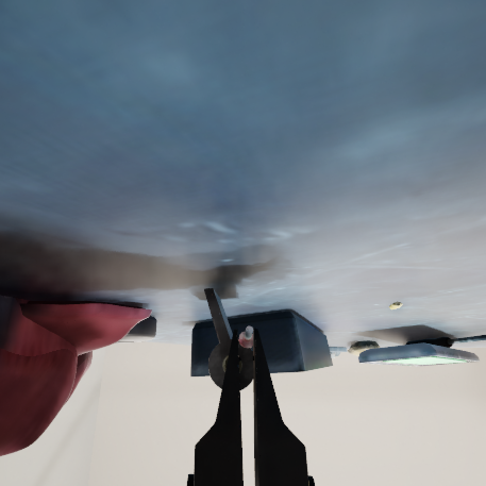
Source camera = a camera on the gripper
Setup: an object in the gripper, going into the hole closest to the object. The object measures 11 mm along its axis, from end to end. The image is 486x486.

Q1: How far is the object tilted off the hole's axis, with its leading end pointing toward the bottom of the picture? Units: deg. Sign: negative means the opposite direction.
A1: 18

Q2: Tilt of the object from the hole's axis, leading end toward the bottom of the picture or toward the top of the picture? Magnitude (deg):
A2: down, 18 degrees
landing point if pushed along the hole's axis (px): (246, 341)
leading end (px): (246, 341)

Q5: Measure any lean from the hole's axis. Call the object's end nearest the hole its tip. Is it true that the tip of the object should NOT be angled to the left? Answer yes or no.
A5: yes

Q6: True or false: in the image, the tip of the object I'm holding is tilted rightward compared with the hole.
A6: False
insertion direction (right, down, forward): [0.10, 0.38, 0.92]
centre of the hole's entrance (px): (232, 364)
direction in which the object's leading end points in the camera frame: [-0.04, 0.64, 0.77]

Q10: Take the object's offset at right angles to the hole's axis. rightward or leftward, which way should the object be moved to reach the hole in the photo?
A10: leftward

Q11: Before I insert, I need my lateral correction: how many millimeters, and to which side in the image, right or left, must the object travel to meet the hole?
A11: 5.4 mm, left

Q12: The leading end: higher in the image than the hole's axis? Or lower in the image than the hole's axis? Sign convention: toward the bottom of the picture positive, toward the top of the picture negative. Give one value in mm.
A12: -7.8

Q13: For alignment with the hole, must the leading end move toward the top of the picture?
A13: no
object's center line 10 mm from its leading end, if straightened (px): (245, 339)
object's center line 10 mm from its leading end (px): (249, 330)
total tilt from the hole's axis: 19 degrees
